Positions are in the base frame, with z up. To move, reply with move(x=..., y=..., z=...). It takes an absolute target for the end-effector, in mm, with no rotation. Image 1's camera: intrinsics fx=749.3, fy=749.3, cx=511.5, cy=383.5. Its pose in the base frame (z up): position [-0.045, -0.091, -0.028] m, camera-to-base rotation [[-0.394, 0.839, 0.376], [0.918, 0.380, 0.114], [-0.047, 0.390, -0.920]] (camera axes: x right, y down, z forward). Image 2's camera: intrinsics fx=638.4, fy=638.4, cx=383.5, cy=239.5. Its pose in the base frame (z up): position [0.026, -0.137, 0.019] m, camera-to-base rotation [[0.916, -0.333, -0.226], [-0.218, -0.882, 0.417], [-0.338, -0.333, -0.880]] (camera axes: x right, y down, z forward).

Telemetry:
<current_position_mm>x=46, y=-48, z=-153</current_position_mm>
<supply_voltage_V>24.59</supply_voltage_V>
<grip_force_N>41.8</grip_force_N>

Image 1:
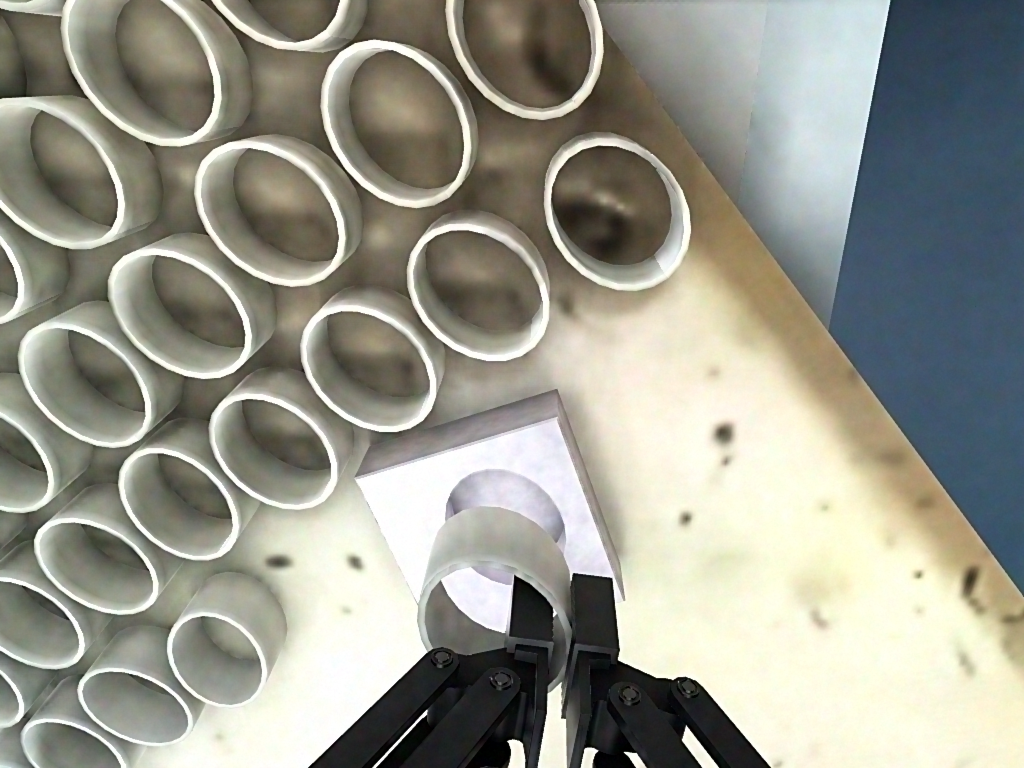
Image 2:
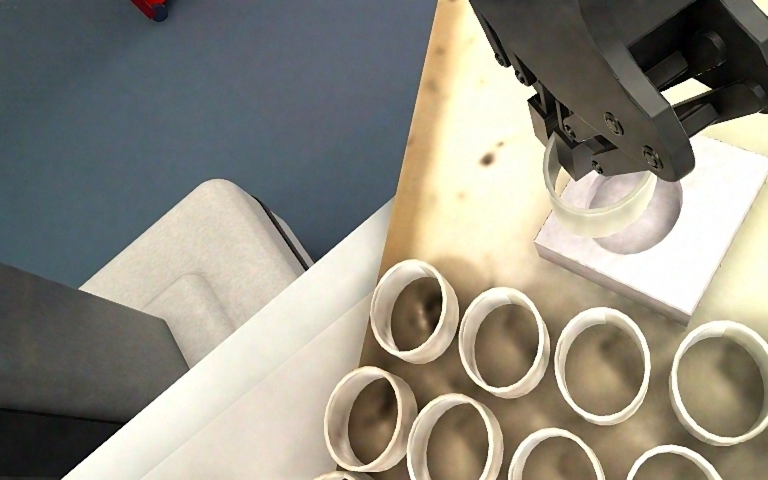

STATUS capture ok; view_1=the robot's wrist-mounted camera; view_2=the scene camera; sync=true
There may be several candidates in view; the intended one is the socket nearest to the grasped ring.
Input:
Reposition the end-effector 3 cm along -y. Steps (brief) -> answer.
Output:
Now at x=46, y=-48, z=-153
Move by x=0, y=-30, z=0
x: 46 + 0 = 46
y: -48 - 30 = -78
z: -153 + 0 = -153
Answer: move(x=46, y=-78, z=-153)
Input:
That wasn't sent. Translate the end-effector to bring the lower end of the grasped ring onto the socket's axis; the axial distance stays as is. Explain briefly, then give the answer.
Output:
Now at x=46, y=-48, z=-153
Move by x=10, y=3, z=0
x: 46 + 10 = 56
y: -48 + 3 = -45
z: -153 + 0 = -153
Answer: move(x=56, y=-45, z=-153)
